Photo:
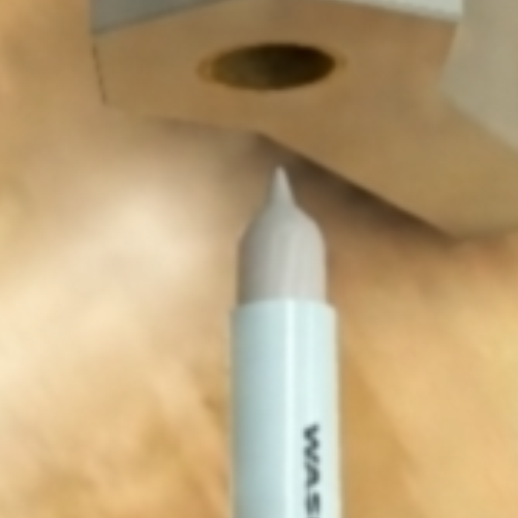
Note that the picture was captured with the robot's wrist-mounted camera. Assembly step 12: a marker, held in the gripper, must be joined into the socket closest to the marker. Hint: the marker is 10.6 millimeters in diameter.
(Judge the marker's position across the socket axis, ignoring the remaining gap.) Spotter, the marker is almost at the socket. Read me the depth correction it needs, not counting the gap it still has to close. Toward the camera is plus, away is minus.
+4.1 mm

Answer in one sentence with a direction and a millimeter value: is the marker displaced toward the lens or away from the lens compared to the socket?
It is displaced 4.1 mm away from the lens.
